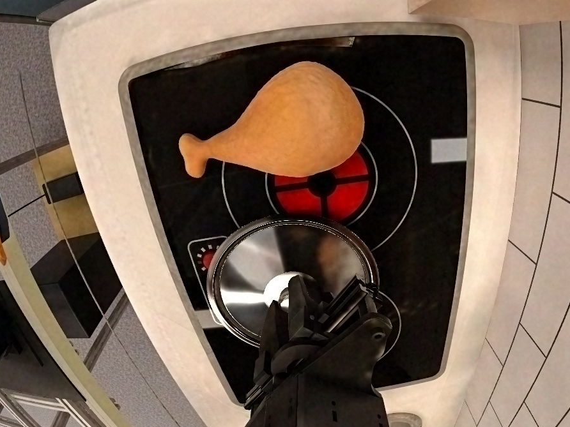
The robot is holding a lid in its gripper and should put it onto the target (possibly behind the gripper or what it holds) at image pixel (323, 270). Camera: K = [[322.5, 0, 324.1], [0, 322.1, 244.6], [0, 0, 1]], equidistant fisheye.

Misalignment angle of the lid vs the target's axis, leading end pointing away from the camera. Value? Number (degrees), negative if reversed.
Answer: -1

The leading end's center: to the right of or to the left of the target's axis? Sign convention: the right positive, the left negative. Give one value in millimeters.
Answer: -18.9

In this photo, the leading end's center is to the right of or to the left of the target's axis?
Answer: left

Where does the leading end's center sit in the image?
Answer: (293, 290)

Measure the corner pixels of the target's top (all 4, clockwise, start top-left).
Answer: (124, 80), (465, 37), (439, 375), (238, 404)

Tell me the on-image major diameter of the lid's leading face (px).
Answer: 150

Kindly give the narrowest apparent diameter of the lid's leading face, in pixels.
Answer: 121

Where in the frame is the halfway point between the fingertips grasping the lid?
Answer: (299, 298)

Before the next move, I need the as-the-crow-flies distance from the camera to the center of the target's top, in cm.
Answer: 19.9 cm

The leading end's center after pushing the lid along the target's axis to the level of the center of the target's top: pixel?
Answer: (292, 274)
